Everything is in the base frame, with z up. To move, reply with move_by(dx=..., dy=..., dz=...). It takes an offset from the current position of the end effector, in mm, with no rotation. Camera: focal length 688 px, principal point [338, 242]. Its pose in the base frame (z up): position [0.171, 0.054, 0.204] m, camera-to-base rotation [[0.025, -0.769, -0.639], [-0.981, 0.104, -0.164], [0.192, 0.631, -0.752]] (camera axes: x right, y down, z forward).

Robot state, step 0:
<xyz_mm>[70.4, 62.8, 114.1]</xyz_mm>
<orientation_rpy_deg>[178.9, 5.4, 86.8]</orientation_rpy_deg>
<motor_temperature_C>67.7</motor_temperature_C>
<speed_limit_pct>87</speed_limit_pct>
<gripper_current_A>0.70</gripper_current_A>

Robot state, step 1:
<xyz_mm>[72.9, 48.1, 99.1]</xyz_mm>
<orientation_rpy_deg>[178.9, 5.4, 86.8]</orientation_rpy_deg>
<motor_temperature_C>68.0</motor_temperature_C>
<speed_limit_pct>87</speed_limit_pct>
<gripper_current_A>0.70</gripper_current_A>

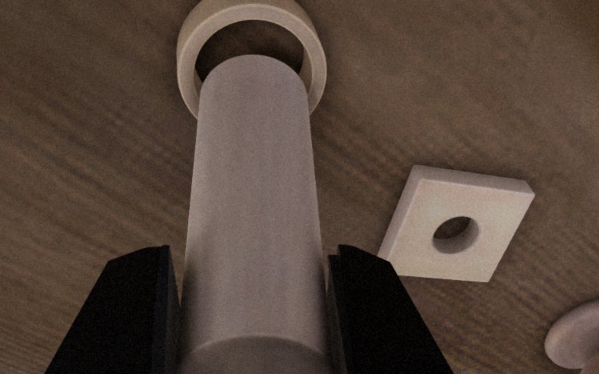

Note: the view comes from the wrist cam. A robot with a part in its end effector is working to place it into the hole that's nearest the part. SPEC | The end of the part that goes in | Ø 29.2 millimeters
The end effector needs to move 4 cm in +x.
move_by(dx=40.0, dy=0.0, dz=0.0)
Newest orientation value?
[178.9, 5.4, 86.8]
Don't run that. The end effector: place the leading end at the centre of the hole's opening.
move_by(dx=4.8, dy=-0.6, dz=-4.3)
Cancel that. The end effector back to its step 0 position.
move_by(dx=-2.5, dy=14.7, dz=15.0)
